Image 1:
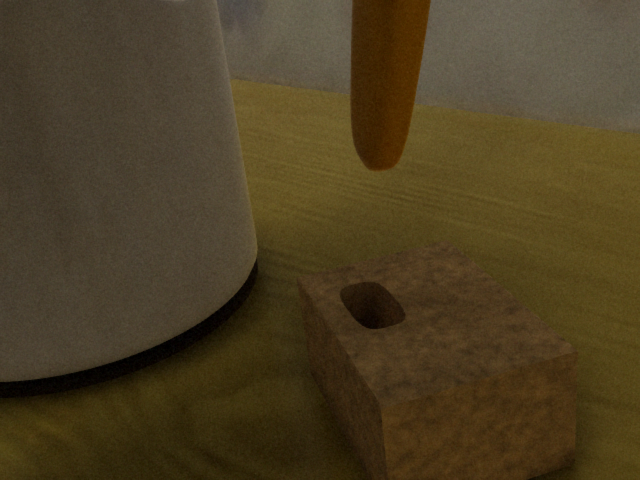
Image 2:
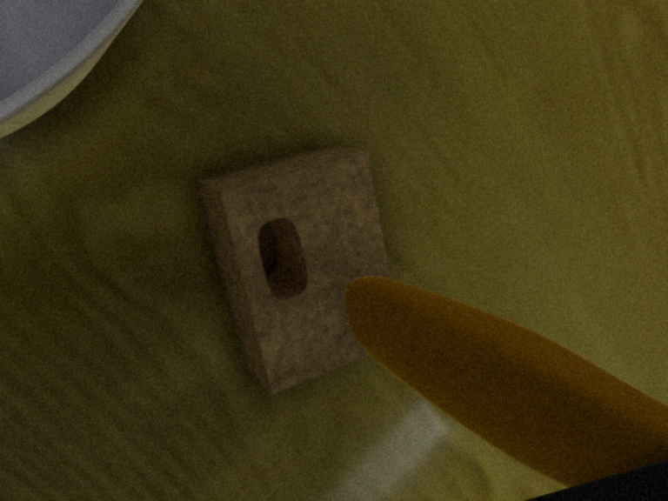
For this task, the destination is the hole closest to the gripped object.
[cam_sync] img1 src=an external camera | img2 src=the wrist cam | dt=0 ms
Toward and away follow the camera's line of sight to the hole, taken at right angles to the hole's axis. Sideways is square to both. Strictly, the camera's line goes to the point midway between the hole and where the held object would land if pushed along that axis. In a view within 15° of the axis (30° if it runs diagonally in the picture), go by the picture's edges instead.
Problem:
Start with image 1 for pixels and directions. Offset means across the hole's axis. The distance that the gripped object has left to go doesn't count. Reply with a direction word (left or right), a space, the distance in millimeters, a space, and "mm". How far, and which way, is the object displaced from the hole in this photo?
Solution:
right 3.7 mm

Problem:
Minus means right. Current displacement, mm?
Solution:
-3.7 mm

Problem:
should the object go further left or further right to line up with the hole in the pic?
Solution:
further left

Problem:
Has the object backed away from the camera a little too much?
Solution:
No

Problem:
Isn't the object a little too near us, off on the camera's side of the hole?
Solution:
Yes

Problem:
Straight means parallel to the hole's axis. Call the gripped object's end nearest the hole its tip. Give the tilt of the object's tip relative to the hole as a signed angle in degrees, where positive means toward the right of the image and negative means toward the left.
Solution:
-9.8°

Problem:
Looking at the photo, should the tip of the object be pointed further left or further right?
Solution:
It should be pointed further right.

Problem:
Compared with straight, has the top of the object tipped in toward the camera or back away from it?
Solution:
It has tipped 2.9 degrees in toward the camera.
